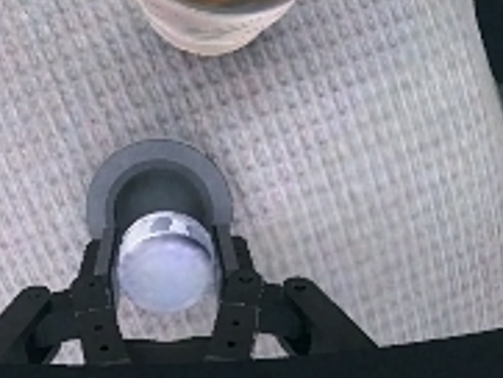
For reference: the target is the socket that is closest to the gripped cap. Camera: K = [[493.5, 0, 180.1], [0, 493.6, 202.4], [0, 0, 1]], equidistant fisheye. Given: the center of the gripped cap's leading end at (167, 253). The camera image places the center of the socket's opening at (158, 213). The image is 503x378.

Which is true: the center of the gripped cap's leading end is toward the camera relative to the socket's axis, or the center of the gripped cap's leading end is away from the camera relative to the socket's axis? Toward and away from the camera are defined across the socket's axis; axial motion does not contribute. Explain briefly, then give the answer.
Leading end at (167, 253), socket at (158, 213)
Gap along the axis ≈ 19.9 mm
Pushed straight in, it lands at (167, 240)
Its miss has a component of 26.1 px away from the camera
Scale that way ≈ 2.08 px/mm
Offset = 26.1 / 2.08 = 12.5 mm
Final answer: away
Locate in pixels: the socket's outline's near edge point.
(161, 168)
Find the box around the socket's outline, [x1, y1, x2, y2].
[113, 168, 203, 256]
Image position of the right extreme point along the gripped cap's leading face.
(213, 255)
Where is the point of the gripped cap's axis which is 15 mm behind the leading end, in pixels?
(166, 272)
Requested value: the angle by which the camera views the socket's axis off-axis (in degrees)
14°
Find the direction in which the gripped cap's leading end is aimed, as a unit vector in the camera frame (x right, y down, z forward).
[-0.01, -0.43, 0.90]
